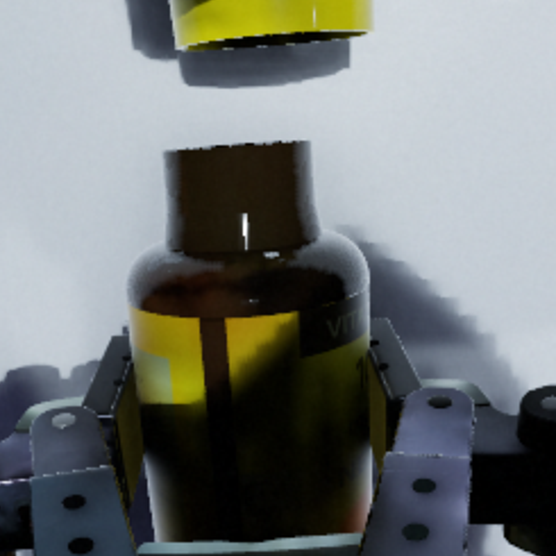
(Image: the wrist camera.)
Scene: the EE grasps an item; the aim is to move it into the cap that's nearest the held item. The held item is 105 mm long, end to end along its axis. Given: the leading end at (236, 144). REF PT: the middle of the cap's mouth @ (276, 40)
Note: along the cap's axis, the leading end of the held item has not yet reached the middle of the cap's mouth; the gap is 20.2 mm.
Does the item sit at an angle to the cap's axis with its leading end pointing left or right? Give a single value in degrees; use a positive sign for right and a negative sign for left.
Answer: 0.7
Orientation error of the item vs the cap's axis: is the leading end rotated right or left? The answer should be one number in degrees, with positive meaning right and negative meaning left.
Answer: 0.7
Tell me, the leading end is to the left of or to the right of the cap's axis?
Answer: left
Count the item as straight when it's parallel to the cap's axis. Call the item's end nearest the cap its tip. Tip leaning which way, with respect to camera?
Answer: Away from the camera.
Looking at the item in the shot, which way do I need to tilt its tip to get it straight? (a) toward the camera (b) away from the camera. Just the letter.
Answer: a
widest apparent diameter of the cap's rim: 184 px
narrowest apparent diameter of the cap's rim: 11 px
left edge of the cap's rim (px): (183, 48)
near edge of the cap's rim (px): (279, 33)
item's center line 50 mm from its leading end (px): (253, 381)
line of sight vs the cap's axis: 86.6 degrees
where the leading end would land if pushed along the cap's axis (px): (227, 44)
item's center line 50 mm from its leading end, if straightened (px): (256, 375)
